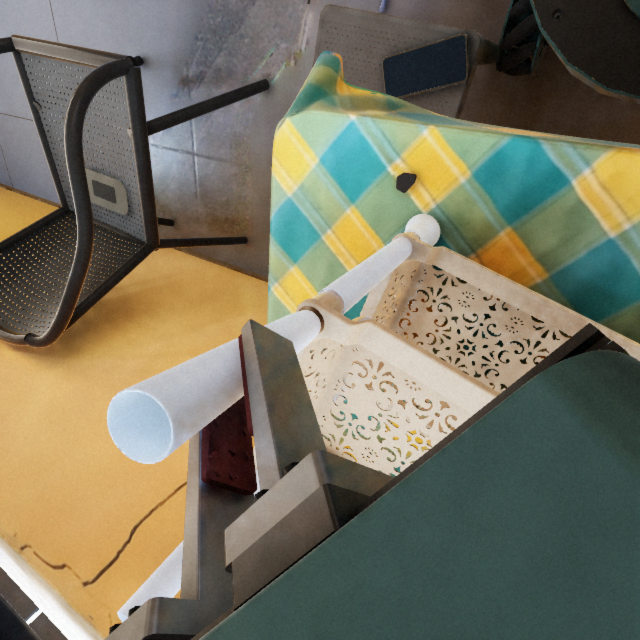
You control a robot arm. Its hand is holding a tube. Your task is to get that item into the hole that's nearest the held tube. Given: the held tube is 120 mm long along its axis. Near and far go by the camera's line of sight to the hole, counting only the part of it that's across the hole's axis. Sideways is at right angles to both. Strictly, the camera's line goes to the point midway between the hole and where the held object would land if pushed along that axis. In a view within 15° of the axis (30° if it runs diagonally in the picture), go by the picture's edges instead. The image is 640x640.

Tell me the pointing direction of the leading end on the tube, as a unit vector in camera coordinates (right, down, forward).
[0.28, -0.18, 0.94]
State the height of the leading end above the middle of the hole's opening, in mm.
5.1
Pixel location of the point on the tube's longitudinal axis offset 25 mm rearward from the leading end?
x=289, y=335
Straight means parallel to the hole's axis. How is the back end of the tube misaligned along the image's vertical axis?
Tilted up
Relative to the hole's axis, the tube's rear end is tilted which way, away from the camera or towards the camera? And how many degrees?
21.1° towards
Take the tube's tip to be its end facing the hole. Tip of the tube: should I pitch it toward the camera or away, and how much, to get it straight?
Toward, 21.1°
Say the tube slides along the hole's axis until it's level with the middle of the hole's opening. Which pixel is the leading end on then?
x=311, y=320
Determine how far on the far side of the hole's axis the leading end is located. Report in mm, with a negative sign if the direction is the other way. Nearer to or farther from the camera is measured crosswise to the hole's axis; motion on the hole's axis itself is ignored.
-0.4
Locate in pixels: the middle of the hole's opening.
x=310, y=320
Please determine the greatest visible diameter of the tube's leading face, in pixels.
30
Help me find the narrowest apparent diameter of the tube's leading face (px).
28
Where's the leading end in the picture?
x=306, y=324
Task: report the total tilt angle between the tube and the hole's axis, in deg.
21.2
